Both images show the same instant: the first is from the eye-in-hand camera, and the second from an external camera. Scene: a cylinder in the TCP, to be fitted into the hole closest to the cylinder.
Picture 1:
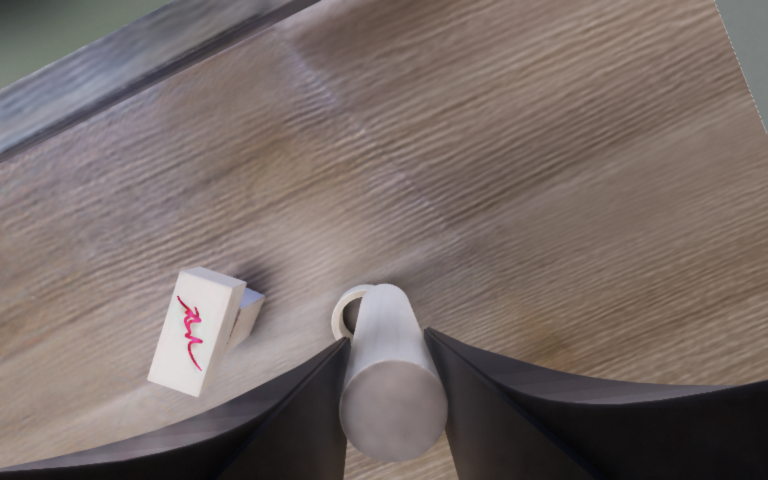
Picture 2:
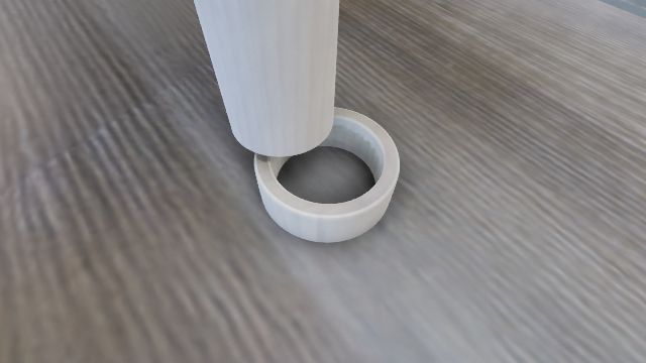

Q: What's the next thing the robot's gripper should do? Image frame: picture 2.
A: Move the cylinder 12.5 mm right and 10.8 mm closer to the camera. Then guide it straight in.
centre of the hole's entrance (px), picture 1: (364, 323)
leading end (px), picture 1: (385, 308)
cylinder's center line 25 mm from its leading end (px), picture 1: (386, 323)
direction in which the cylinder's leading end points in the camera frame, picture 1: [-0.02, -0.06, 1.00]
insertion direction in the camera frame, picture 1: [0.01, -0.06, 1.00]
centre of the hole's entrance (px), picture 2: (326, 154)
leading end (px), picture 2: (282, 119)
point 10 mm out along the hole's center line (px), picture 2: (328, 129)
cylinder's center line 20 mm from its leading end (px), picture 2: (275, 57)
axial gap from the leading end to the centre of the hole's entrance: 4.0 mm
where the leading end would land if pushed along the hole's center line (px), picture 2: (283, 128)
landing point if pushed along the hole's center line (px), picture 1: (385, 306)
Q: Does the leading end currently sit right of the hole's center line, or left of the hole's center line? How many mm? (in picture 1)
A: 11.2 mm right
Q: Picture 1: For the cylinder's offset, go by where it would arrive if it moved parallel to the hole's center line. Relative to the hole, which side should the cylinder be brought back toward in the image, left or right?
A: Left
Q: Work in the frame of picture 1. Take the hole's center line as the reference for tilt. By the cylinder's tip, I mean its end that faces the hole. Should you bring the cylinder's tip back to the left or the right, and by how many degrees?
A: The right, 1.5°
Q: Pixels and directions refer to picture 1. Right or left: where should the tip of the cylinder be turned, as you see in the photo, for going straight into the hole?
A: right
